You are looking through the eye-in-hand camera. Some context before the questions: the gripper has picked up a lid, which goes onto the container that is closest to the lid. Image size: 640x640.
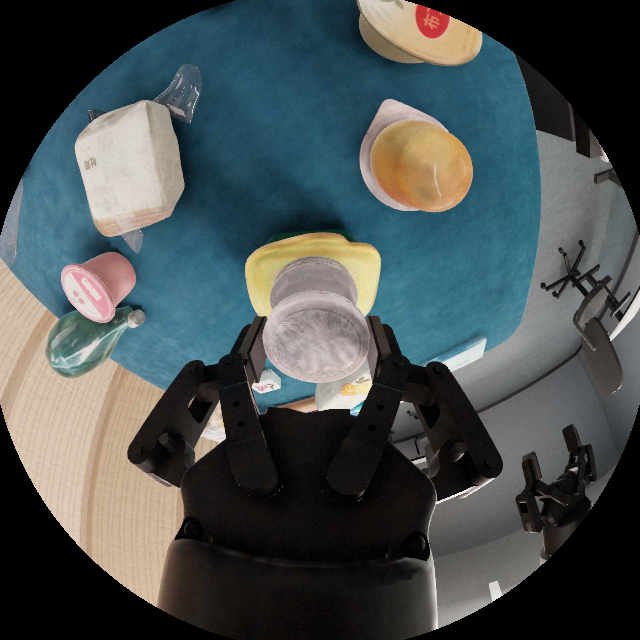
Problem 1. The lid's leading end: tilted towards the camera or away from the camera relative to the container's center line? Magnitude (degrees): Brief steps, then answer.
Leading end at (316, 337)
10 mm back along its center line: (315, 347)
If it were straight, that would be at (317, 350)
The difference has a component of 2.5 px towards the camera
At about 1.02 px/mm, that's 2.5 / 1.02 = 2.5 mm
Its rear end leans asin(2.5 / 10) = 14° that way, so its leading end points away from the camera
Final answer: 14° away

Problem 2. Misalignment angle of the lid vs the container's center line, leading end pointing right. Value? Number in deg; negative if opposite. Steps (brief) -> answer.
Leading end at (316, 337)
10 mm back along its center line: (315, 347)
If it were straight, that would be at (317, 350)
The difference has a component of 1.6 px left
At about 1.75 px/mm, that's 1.6 / 1.75 = 0.9 mm
Its rear end leans asin(0.9 / 10) = 5° that way, so its leading end points right
Final answer: 5

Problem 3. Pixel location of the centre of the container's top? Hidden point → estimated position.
(315, 309)

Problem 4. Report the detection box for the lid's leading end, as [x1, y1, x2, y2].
[265, 290, 368, 372]

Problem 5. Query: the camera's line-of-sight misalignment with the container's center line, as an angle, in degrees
44

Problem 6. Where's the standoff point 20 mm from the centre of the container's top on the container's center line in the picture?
(317, 332)

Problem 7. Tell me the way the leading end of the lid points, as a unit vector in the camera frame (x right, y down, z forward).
[0.03, -0.54, 0.84]

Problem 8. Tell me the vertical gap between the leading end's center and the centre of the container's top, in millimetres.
24.5

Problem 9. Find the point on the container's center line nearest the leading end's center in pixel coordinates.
(317, 337)

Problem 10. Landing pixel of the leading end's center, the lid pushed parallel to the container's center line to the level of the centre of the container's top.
(314, 308)
